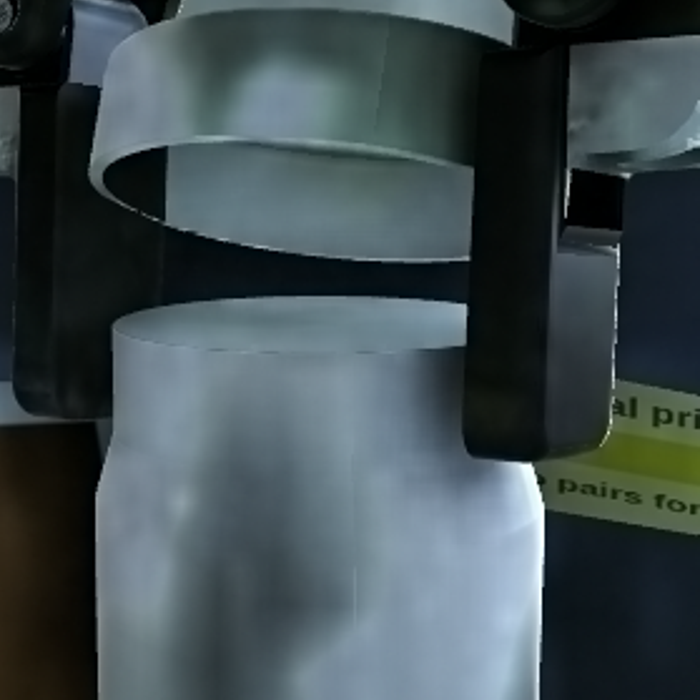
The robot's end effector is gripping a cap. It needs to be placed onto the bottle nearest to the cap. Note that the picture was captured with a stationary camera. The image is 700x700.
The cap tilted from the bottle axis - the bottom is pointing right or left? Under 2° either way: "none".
left

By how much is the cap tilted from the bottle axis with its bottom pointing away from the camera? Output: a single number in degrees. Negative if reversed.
-19

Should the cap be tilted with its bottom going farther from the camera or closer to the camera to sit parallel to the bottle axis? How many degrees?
farther, 19°

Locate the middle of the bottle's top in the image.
(313, 320)

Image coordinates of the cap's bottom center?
(317, 206)

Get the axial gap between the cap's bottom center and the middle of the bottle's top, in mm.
12.4 mm

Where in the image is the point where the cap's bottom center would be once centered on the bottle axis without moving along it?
(314, 206)

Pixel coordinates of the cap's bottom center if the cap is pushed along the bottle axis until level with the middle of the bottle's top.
(316, 320)
